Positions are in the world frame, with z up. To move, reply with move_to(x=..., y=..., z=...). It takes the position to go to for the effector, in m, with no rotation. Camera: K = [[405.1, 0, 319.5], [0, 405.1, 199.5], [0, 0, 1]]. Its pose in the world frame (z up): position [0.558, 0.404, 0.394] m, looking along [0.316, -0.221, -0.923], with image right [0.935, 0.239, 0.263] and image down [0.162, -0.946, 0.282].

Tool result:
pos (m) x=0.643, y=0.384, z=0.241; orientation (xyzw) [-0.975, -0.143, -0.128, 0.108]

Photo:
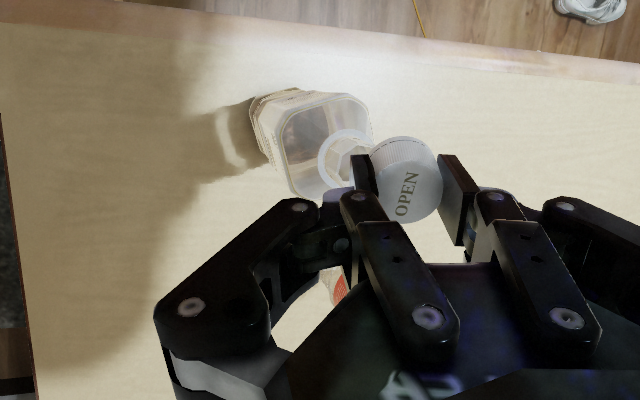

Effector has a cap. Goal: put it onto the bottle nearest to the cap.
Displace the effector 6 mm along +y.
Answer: move_to(x=0.643, y=0.390, z=0.241)
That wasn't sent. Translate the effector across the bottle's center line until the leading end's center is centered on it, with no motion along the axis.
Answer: move_to(x=0.635, y=0.378, z=0.241)
